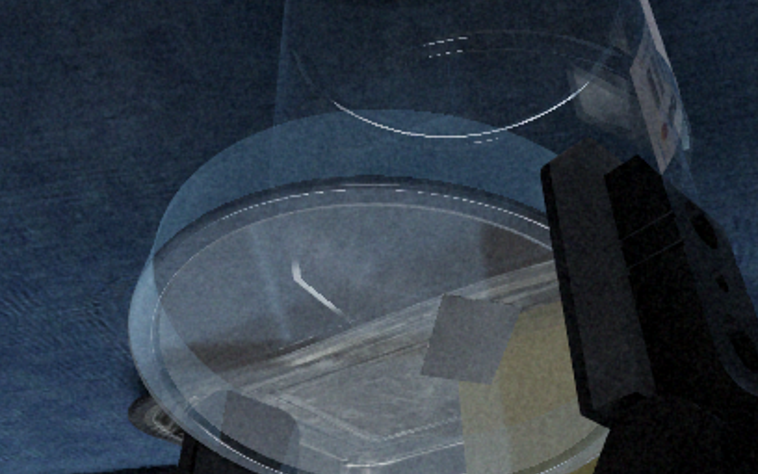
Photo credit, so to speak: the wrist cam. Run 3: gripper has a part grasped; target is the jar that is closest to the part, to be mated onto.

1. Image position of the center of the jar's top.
(486, 250)
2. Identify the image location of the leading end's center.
(397, 309)
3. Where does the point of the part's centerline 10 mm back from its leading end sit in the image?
(393, 356)
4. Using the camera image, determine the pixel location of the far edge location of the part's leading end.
(413, 438)
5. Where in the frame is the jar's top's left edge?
(288, 265)
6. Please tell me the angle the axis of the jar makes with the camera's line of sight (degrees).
57
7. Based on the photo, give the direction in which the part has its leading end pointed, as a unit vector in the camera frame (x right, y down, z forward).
[0.05, -0.68, 0.73]
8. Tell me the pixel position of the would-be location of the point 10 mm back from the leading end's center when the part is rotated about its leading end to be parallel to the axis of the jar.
(399, 362)
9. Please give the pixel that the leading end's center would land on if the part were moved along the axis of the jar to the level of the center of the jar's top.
(395, 239)
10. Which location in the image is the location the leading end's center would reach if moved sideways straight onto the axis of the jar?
(494, 318)
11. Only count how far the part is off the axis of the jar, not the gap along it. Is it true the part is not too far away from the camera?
Yes
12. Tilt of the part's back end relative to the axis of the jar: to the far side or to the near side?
Near side
